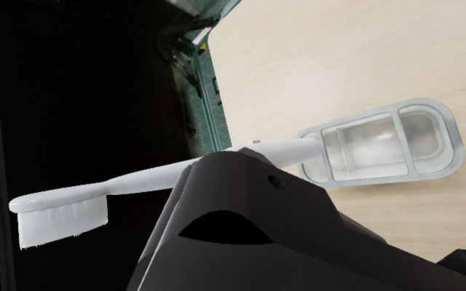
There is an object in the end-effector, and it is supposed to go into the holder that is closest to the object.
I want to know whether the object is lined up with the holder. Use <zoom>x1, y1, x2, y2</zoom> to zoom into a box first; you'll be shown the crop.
<zoom>250, 90, 380, 220</zoom>
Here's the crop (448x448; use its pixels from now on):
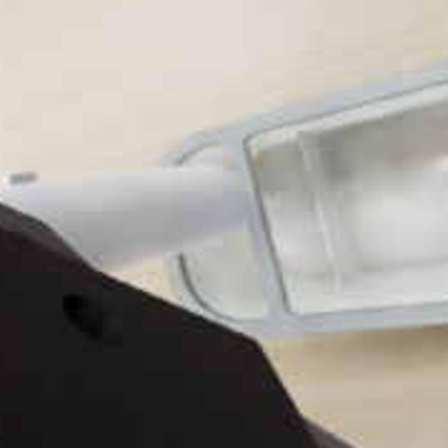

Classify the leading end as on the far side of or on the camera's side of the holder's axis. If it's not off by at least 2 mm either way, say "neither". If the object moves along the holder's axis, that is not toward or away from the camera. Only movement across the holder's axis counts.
Camera's side

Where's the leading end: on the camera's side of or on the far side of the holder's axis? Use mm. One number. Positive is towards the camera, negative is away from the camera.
16.9

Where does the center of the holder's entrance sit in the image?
(209, 236)

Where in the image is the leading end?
(211, 202)

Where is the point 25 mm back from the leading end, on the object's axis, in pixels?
(179, 208)

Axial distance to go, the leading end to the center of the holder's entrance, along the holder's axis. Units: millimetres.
31.6 mm

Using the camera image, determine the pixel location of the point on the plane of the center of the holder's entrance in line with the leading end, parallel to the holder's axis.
(245, 195)

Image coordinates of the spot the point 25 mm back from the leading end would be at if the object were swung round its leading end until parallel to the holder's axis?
(179, 209)
